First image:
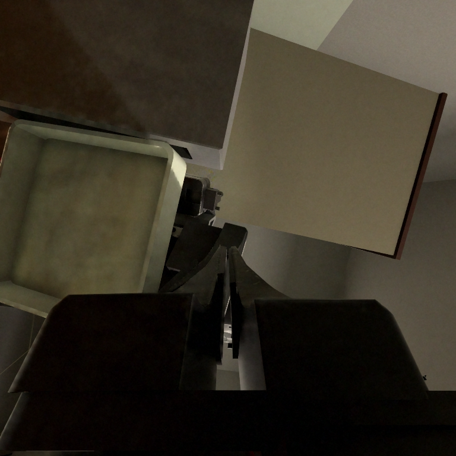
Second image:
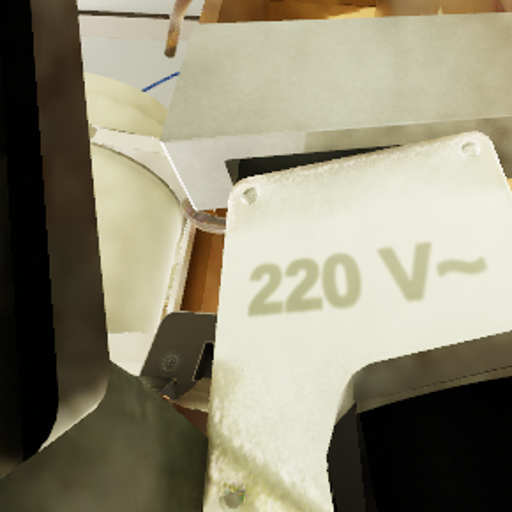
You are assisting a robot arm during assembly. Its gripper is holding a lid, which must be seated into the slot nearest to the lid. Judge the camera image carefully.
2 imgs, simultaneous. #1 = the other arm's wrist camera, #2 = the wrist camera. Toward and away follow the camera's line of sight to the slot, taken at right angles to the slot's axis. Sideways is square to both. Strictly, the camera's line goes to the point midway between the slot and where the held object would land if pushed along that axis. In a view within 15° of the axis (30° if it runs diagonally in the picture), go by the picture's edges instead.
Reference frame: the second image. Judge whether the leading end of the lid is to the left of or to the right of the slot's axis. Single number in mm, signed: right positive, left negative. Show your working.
Leading end at (362, 165), slot at (363, 165)
Gap along the axis ≈ 1.4 mm
Pushed straight in, it lands at (361, 162)
Its miss has a component of 1.2 px left
Scale that way ≈ 3.11 px/mm
Offset = 1.2 / 3.11 = 0.4 mm
Answer: -0.4
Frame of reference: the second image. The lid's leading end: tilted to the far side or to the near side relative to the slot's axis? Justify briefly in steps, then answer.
If it were straight, the lid would be seen about 54° from end-on
It's seen about 58° from end-on
Its tail end leans 58 - 54 = 4° to the far side, so its leading end points to the near side
Answer: near side
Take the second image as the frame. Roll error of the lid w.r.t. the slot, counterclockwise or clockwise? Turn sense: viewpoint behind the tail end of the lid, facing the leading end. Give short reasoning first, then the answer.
Across its leading end, its midline runs from (244, 190) to (479, 141)
Matched to the slot, that would run from (237, 178) to (476, 154)
So it's rolled about 11° counterclockwise
Answer: counterclockwise
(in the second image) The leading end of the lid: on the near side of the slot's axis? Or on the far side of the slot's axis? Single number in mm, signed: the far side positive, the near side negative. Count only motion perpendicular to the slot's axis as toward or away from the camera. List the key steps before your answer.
The second image: leading end at (362, 165), slot at (363, 165)
The first image: leading end at (101, 138), slot at (98, 133)
Let g be the gap along the axis, d the offset away from the second image's camera, and s the offset to the right in the second image
s ≈ -0.4 mm
In the second image it looks 0.1 mm out along the axis: 0.8 g + 0.59 d = 0.1
In the first image it looks 1.6 mm out along the axis: 0.98 g - 0.16 d + 0.13 s = 1.6
Solving: g = 1.4 mm, d = -1.7 mm
Answer: -1.7
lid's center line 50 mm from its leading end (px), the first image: (75, 246)
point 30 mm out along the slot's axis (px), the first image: (86, 200)
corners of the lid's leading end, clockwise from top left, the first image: (14, 118), (172, 143), (186, 158), (48, 134)
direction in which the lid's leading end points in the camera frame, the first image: [0.22, -0.98, 0.02]
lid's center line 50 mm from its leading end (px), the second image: (386, 339)
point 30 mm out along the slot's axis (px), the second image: (375, 253)
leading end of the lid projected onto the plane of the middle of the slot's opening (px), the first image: (102, 135)
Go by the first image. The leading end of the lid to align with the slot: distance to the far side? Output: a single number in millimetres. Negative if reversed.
-1.1
